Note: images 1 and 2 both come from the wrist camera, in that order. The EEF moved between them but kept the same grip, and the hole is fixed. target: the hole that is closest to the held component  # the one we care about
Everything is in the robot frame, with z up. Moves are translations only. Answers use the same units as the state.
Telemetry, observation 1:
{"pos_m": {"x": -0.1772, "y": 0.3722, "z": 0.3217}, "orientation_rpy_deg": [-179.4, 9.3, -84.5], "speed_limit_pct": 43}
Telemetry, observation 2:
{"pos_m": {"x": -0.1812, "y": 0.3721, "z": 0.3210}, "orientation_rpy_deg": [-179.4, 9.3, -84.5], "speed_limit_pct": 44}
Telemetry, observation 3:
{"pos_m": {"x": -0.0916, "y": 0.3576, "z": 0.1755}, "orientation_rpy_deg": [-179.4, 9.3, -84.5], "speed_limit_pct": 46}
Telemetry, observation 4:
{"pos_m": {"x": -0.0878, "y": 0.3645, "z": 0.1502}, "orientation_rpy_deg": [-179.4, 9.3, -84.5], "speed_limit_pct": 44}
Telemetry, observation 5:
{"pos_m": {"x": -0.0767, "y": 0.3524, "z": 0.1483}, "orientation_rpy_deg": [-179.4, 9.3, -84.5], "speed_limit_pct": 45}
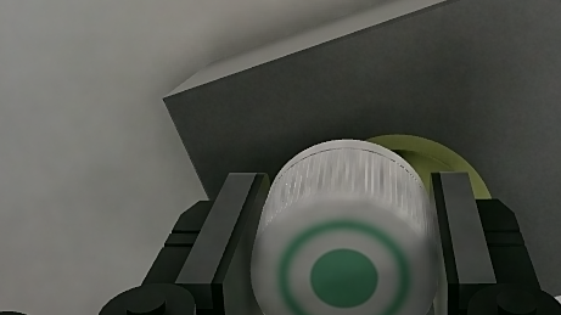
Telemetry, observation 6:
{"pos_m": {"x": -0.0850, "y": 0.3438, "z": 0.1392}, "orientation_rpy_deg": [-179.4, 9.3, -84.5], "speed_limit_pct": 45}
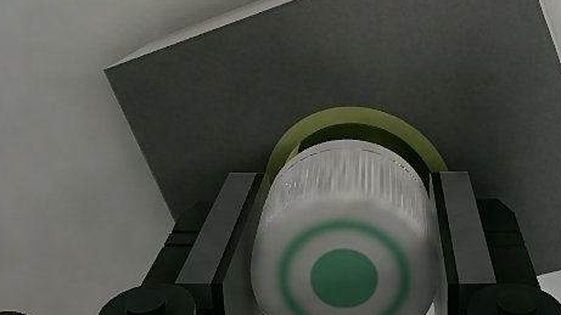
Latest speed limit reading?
45%
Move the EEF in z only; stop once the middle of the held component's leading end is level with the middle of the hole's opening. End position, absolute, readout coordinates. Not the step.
{"x": -0.0850, "y": 0.3438, "z": 0.1265}
